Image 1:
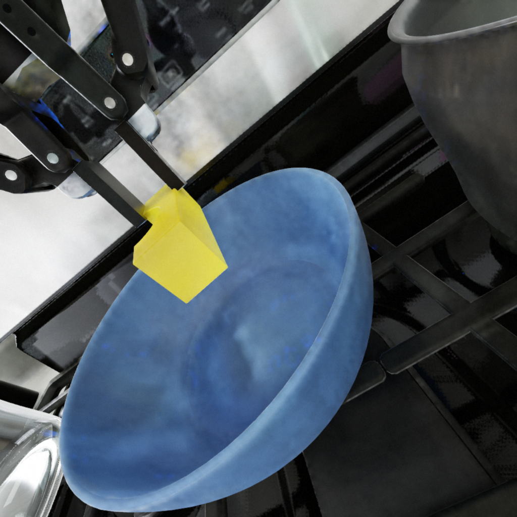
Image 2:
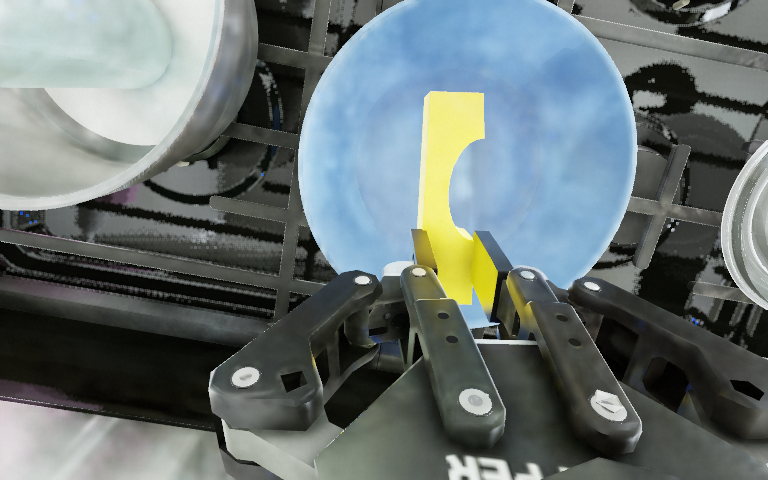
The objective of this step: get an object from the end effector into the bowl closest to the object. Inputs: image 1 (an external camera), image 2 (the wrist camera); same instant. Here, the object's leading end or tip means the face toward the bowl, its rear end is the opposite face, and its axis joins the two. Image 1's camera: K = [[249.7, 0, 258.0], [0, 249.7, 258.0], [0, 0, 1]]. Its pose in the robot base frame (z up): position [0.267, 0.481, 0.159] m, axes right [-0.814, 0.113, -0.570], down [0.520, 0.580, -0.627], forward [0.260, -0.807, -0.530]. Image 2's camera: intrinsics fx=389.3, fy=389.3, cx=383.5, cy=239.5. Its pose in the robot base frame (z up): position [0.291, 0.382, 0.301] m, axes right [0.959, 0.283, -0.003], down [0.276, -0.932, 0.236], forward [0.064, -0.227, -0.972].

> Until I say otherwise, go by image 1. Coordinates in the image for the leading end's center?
(194, 243)
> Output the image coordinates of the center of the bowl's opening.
(190, 278)
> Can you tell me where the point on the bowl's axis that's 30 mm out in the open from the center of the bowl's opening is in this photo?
(143, 239)
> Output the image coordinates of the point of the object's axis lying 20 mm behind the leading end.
(164, 216)
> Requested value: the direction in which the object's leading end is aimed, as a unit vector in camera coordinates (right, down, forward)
[0.58, 0.62, 0.53]
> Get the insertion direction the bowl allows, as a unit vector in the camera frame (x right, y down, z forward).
[0.57, 0.63, 0.53]
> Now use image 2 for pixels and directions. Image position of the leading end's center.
(443, 197)
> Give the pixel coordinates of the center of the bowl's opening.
(466, 173)
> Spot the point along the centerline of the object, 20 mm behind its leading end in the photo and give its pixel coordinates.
(450, 203)
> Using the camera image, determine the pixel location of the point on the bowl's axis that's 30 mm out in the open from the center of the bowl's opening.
(480, 178)
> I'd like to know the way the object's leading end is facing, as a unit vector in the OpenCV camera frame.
[0.00, -0.24, 0.97]
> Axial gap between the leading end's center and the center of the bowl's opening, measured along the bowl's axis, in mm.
9.1 mm
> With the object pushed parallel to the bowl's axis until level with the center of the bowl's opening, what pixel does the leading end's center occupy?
(440, 194)
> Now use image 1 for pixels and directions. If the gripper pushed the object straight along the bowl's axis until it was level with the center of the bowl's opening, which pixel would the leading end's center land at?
(205, 254)
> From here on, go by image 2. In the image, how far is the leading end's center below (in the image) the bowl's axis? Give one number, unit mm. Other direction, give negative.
10.4
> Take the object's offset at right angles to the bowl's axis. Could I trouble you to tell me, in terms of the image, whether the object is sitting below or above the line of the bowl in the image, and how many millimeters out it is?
Below, 10.4 mm
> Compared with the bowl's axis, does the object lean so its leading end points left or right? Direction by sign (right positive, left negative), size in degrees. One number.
-0.4
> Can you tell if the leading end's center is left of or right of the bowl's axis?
left
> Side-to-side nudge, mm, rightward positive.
12.5 mm
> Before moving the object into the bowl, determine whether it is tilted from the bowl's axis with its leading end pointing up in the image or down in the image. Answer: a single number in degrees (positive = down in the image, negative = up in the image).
-0.1
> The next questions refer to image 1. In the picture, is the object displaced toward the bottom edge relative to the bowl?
No
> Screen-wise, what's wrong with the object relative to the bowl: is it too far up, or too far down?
It's too far up on the screen.
